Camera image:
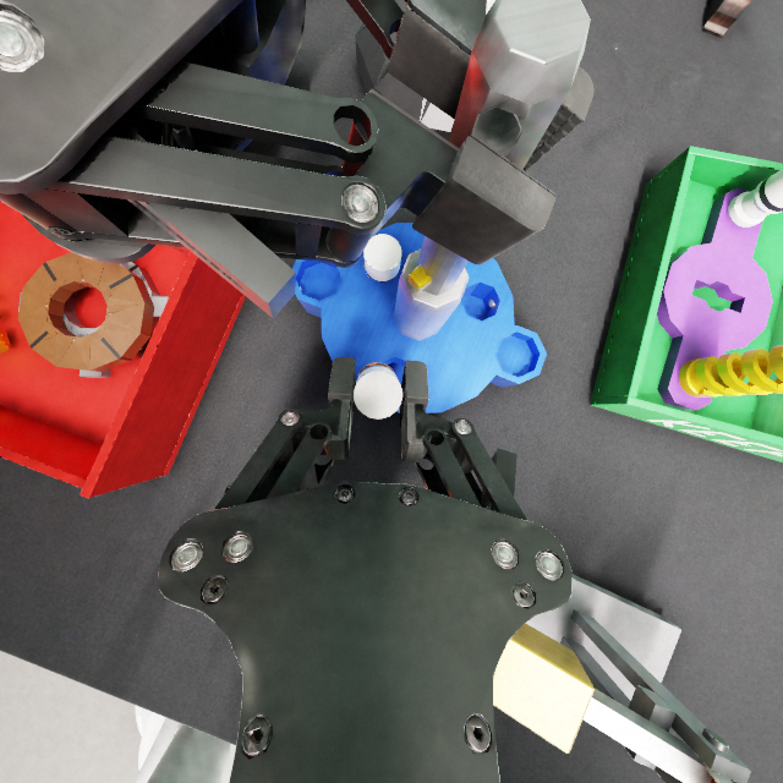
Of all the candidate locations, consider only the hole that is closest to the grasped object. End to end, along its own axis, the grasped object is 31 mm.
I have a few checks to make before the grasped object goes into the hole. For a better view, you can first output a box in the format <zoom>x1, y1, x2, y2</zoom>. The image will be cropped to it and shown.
<zoom>310, 320, 440, 450</zoom>
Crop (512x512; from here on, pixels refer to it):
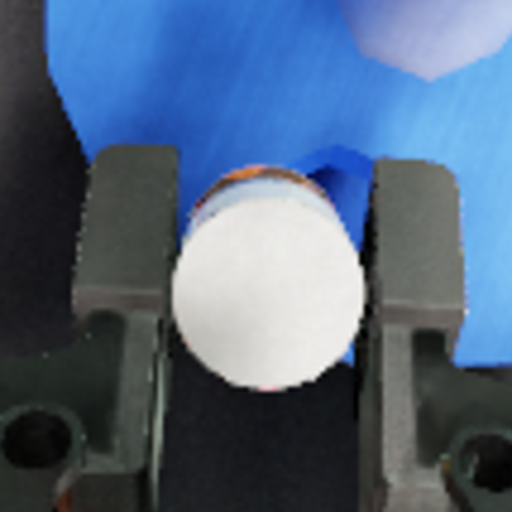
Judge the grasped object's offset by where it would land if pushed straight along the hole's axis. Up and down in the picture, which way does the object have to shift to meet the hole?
Up
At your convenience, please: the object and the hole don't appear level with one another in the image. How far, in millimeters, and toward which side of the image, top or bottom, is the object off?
Toward the bottom, 4 mm
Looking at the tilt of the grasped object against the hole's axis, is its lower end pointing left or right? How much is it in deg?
1.2 deg left
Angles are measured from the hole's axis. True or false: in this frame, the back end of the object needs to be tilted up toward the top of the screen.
True
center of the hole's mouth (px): (336, 221)
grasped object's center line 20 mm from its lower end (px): (266, 273)
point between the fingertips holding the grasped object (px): (270, 226)
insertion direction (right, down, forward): [-0.04, 0.06, 1.00]
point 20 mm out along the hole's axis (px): (345, 203)
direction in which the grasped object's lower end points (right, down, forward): [-0.06, -0.18, 0.98]
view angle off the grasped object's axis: 9.0 deg
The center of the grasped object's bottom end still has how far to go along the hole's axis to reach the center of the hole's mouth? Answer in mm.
Hard to tell from nearly end-on: probably 1 to 19 mm. A look from the side would settle it.
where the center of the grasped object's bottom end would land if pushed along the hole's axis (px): (265, 252)
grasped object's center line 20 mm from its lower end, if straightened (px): (262, 224)
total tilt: 14.0 deg
